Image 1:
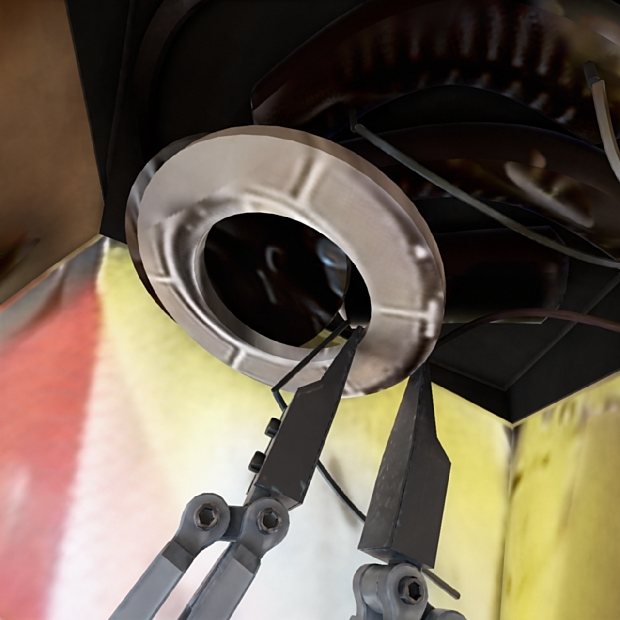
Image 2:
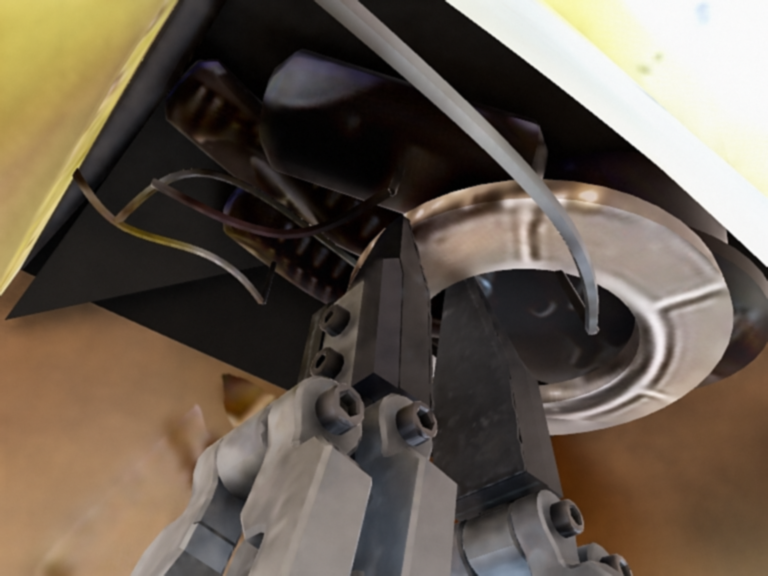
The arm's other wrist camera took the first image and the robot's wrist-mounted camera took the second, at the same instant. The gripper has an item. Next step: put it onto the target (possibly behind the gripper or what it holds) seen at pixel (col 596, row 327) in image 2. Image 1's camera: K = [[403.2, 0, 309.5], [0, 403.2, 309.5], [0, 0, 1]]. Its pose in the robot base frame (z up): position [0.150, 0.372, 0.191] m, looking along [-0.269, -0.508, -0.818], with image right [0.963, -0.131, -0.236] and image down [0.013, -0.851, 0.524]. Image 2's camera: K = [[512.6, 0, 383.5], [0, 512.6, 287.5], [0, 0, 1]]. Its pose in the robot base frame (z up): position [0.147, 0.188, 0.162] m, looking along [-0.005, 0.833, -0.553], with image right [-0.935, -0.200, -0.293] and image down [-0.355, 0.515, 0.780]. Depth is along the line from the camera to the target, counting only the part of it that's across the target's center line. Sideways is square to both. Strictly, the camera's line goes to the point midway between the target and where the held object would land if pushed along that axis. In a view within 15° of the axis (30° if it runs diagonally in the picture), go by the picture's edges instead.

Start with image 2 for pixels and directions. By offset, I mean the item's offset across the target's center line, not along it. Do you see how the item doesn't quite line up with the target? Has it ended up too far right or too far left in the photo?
It's ended up too far left.

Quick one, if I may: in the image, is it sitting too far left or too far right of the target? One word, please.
left

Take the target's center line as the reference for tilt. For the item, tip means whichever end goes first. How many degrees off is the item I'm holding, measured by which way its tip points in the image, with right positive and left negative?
-9°

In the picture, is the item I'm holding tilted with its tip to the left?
Yes

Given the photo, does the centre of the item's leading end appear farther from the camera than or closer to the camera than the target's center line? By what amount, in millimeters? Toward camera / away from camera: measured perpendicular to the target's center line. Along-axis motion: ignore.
closer, 12.9 mm

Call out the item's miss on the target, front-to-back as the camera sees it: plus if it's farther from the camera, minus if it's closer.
-12.9 mm

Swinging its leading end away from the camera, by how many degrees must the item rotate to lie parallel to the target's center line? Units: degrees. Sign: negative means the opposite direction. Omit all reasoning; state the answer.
-6

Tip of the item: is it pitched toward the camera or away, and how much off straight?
Away, 6°
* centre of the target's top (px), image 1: (231, 262)
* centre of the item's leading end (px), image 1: (286, 284)
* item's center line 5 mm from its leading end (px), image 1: (280, 294)
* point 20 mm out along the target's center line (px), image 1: (208, 287)
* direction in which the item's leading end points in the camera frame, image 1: [0.32, -0.65, 0.69]
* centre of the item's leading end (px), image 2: (519, 327)
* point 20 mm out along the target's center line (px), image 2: (592, 383)
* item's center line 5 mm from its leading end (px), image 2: (520, 341)
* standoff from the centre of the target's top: 12.7 mm
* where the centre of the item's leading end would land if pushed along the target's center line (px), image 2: (525, 293)
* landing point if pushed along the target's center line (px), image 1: (295, 268)
